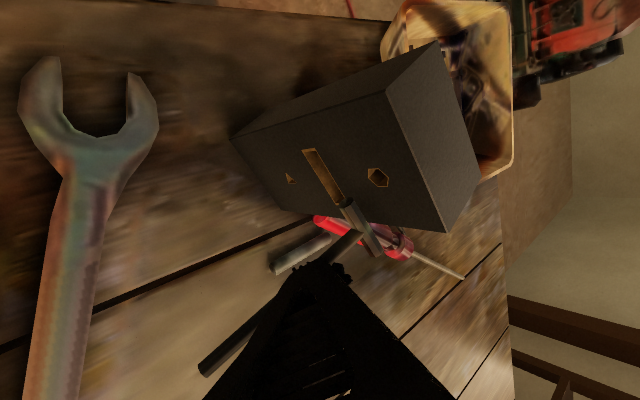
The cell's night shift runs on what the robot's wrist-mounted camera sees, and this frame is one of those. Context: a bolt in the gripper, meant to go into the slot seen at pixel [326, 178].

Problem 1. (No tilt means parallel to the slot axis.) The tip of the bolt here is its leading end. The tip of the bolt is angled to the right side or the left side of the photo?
It is angled to the right side.
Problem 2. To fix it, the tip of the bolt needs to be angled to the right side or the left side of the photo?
It needs to be angled to the left side.
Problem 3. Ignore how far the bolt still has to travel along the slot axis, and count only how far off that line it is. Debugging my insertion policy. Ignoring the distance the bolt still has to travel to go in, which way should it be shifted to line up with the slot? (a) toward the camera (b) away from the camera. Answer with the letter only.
b
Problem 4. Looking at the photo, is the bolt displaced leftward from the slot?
No
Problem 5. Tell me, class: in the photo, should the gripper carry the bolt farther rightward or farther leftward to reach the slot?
It should carry it farther leftward.
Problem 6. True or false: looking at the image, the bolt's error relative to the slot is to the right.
True
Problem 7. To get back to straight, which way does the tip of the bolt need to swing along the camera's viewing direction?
Away from the camera
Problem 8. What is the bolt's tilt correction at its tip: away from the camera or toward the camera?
The tip needs 14° away from the camera.
